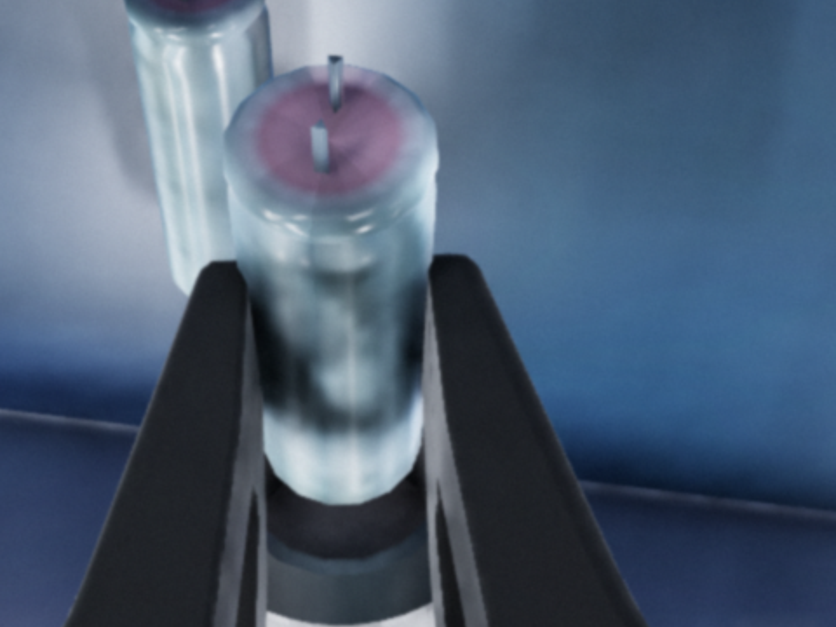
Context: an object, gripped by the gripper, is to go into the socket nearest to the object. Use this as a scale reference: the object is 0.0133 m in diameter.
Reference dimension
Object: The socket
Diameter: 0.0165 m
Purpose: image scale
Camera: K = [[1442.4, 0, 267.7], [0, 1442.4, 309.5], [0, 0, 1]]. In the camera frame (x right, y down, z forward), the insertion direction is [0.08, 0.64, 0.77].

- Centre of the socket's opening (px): [341, 474]

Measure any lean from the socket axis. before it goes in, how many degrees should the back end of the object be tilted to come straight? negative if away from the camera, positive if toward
-7.4°
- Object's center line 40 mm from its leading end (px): [328, 141]
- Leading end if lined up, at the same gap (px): [340, 458]
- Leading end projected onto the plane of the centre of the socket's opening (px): [343, 454]

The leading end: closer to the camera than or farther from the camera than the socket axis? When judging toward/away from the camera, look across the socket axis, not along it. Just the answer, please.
Farther

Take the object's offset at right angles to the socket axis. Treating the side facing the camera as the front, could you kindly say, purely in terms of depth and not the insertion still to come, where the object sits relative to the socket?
Behind it
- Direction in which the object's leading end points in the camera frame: [0.06, 0.54, 0.84]
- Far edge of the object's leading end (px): [336, 368]
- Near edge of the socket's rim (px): [348, 560]

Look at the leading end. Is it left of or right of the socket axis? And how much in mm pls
Right, 0.3 mm
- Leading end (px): [341, 437]
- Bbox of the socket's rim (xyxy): [246, 396, 439, 559]
